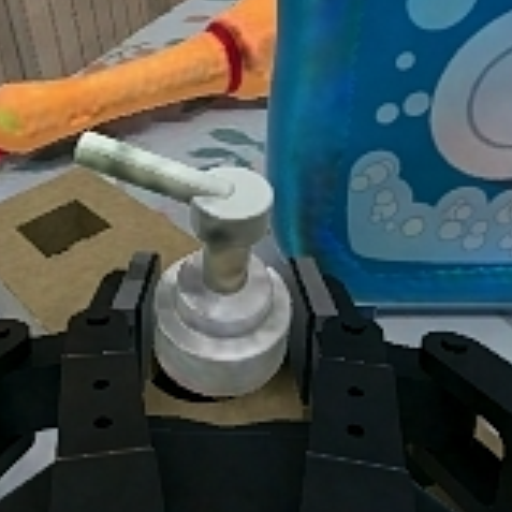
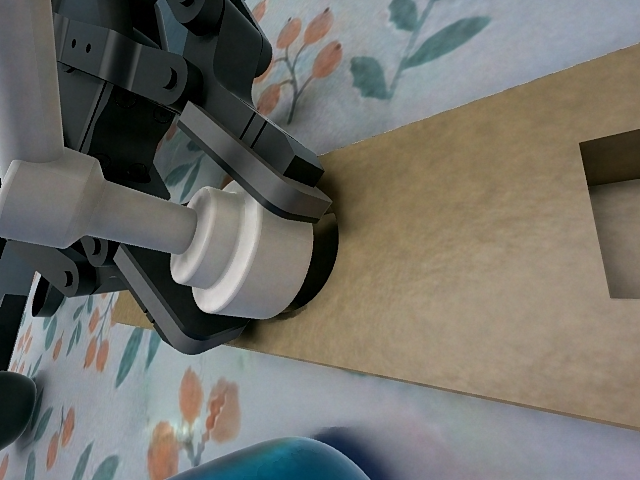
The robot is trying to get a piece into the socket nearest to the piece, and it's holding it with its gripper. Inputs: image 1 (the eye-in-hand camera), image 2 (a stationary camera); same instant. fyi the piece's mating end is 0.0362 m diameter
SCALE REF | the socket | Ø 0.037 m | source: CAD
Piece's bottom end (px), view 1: (219, 337)
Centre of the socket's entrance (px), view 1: (207, 345)
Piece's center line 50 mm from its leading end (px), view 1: (231, 200)
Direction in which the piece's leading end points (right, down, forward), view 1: [-0.04, 0.78, 0.63]
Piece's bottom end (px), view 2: (273, 255)
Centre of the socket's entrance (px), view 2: (286, 248)
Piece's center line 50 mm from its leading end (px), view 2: (38, 192)
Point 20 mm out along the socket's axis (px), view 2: (230, 229)
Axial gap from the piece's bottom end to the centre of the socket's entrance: 3.0 mm
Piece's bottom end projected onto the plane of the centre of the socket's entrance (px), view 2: (280, 257)
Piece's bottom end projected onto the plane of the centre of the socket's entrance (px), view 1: (220, 345)
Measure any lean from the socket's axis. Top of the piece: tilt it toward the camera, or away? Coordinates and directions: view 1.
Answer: Away
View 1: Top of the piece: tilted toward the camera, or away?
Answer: Toward
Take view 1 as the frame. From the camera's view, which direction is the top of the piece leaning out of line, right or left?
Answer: Right
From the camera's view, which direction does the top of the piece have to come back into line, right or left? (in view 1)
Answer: Left
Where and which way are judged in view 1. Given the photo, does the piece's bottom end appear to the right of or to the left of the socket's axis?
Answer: Right
